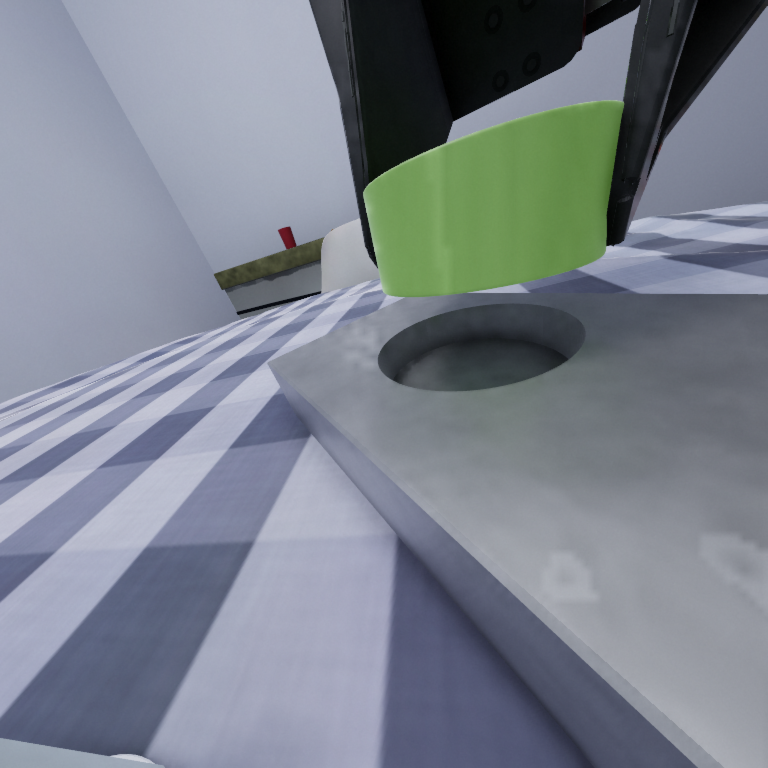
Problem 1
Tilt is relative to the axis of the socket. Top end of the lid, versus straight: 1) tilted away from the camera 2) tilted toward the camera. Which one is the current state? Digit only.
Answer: 1

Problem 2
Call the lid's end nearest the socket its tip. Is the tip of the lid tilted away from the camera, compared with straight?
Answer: No

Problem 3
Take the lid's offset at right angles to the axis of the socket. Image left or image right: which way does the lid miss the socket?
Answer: Image right

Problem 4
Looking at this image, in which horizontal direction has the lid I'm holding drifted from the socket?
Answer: To the right.

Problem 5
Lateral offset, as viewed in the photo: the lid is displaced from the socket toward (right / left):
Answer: Right

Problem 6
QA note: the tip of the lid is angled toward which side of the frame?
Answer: Left

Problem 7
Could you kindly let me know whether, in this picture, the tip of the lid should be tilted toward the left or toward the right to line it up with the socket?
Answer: The tip should be tilted toward the right.

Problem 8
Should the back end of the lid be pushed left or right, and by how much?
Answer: Left, 3°

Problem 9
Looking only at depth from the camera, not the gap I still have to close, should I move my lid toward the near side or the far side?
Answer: Toward the near side.

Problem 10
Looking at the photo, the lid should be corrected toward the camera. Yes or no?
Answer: Yes
